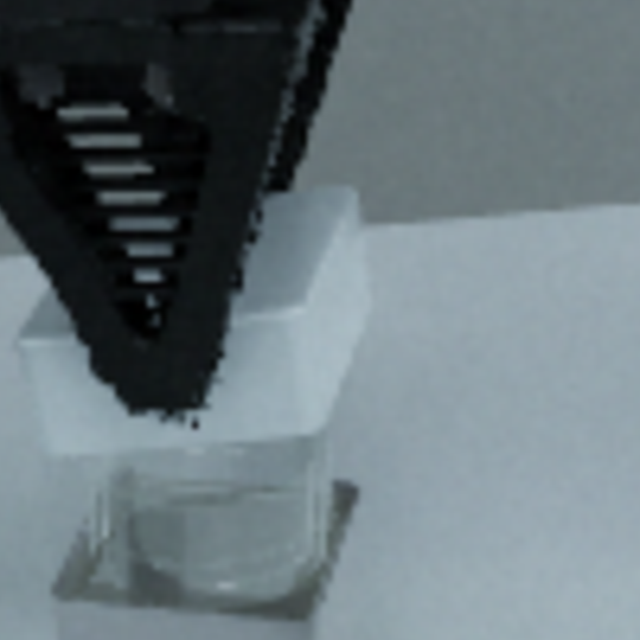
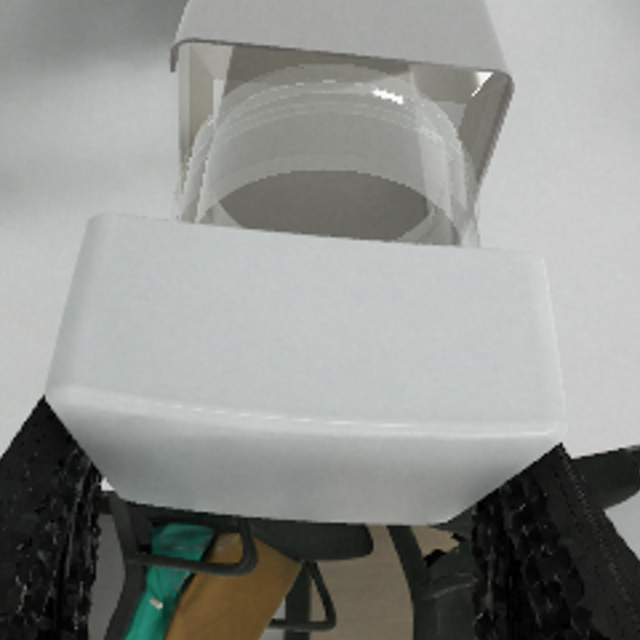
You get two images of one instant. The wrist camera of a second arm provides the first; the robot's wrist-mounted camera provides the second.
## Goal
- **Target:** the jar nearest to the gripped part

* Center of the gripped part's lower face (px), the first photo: (209, 379)
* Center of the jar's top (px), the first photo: (207, 449)
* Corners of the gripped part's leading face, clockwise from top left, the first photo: (112, 330), (373, 301), (321, 435), (37, 460)
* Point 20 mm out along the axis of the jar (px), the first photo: (206, 356)
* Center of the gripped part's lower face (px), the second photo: (302, 335)
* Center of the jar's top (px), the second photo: (326, 269)
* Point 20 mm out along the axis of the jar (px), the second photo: (324, 371)
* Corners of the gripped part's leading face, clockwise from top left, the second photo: (80, 207), (554, 250), (443, 405), (136, 380)
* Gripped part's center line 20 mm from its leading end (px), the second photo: (295, 459)
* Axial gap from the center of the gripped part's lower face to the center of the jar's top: 13.5 mm
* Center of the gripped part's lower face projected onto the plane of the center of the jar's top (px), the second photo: (305, 268)
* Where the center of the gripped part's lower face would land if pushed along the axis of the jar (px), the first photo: (210, 441)
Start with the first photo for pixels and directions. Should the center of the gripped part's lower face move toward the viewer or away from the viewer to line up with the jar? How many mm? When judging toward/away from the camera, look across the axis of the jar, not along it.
Toward, 3.4 mm
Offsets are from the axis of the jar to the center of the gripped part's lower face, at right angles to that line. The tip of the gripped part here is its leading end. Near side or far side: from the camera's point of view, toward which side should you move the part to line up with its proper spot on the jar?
Near side
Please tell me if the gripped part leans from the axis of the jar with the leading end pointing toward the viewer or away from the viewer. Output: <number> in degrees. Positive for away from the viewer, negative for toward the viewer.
-2.7
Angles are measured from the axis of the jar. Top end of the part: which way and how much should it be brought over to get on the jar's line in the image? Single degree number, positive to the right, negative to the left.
9.0°
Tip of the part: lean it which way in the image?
Left
